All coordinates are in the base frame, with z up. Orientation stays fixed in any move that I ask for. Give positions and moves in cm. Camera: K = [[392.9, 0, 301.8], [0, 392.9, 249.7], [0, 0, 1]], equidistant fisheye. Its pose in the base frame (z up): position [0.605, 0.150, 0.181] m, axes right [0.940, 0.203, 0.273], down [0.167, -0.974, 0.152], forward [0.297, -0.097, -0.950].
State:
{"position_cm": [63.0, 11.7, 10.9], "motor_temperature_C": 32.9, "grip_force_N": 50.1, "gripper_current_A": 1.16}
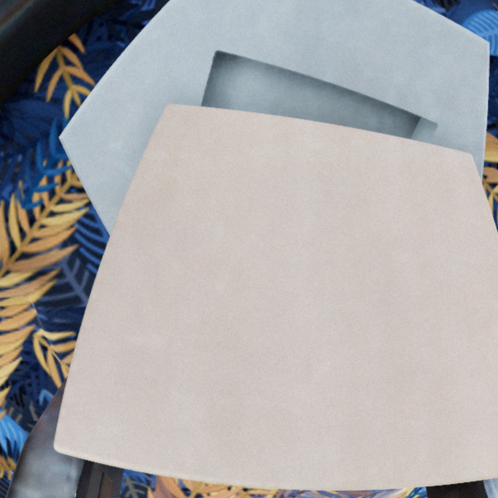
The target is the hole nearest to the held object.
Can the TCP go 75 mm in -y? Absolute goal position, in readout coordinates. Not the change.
[63.0, 4.2, 10.9]

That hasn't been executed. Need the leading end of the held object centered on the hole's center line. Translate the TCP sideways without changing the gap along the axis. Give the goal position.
[63.1, 11.6, 10.9]
